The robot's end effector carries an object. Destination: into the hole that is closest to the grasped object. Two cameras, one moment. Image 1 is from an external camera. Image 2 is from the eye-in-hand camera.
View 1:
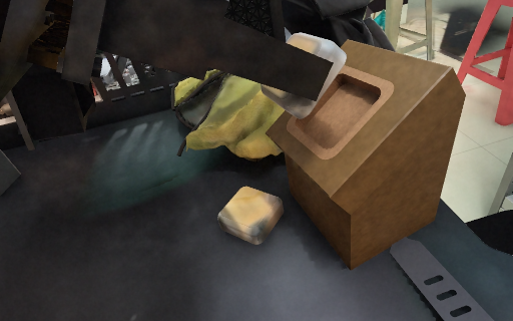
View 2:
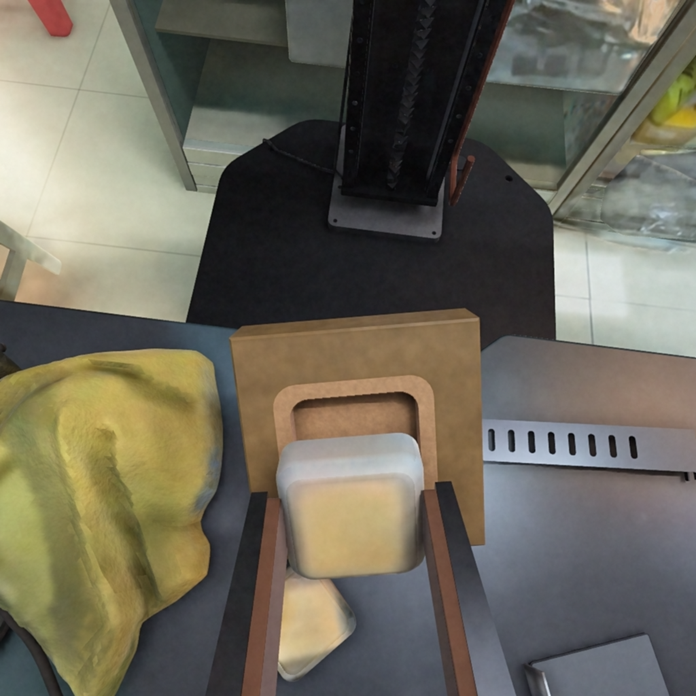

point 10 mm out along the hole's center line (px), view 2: [358, 471]

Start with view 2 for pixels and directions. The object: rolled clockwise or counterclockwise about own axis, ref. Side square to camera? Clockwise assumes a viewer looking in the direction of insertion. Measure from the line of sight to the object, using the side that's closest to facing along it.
counterclockwise
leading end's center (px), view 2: [352, 492]
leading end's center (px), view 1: [308, 80]
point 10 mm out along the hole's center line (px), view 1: [323, 96]

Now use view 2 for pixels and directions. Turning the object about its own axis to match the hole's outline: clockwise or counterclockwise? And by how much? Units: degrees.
0°

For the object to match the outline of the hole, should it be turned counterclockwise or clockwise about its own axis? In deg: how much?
0°
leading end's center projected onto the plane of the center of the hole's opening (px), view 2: [352, 455]
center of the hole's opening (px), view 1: [333, 108]
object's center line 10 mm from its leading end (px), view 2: [353, 519]
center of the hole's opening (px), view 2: [357, 455]
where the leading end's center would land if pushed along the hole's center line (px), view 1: [332, 107]

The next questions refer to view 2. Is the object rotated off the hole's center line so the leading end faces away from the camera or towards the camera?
towards
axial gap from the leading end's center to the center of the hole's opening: 21.8 mm
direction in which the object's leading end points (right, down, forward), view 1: [0.75, 0.38, 0.55]

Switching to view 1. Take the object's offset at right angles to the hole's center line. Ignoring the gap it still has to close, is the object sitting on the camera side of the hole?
No
